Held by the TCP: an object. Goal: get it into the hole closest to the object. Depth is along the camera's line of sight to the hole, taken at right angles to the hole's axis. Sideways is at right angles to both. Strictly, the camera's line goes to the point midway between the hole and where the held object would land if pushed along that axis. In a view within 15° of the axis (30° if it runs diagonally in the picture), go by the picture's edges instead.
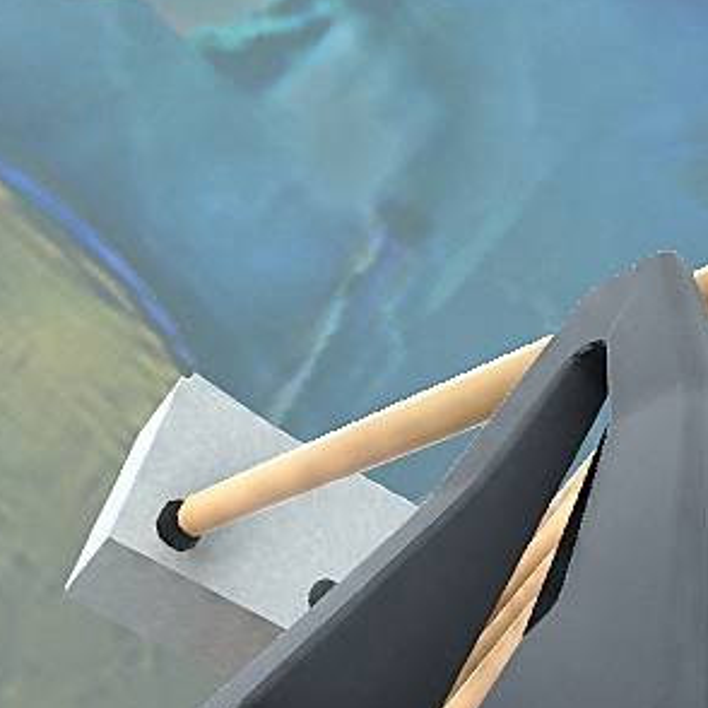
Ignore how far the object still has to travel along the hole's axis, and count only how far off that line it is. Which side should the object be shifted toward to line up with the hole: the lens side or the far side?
the lens side

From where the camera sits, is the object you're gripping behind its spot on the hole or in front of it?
Behind

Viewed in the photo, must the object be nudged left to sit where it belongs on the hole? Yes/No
Yes

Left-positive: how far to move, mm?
0.9 mm

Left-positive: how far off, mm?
-0.9 mm

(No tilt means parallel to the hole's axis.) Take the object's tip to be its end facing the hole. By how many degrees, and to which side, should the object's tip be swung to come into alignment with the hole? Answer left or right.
12 degrees, right

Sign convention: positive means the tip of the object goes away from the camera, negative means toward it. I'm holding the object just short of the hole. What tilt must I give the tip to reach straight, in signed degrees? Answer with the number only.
-10

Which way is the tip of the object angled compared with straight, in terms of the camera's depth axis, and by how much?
Away from the camera, 10°

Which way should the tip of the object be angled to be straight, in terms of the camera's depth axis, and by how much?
Toward the camera, 10°
